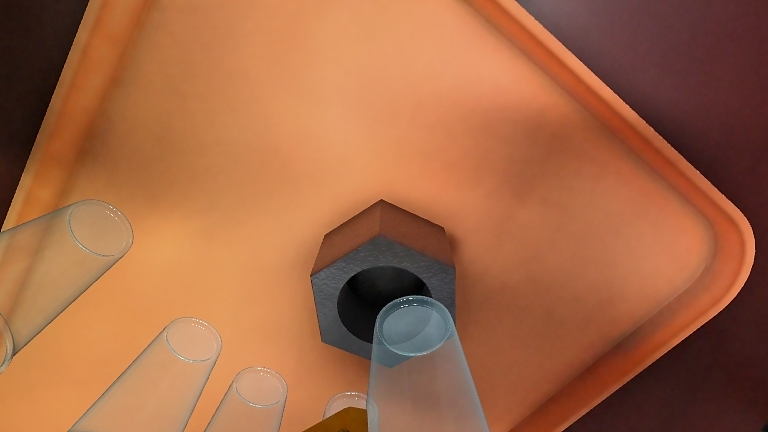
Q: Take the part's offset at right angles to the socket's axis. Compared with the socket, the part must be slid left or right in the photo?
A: Left

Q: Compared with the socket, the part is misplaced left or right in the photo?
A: Right

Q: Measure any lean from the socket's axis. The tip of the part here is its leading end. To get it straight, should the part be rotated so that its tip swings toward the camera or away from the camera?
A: Away from the camera

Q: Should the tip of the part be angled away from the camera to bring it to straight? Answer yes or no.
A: yes

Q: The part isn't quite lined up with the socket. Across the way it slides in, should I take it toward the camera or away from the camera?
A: toward

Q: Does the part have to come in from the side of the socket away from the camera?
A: Yes
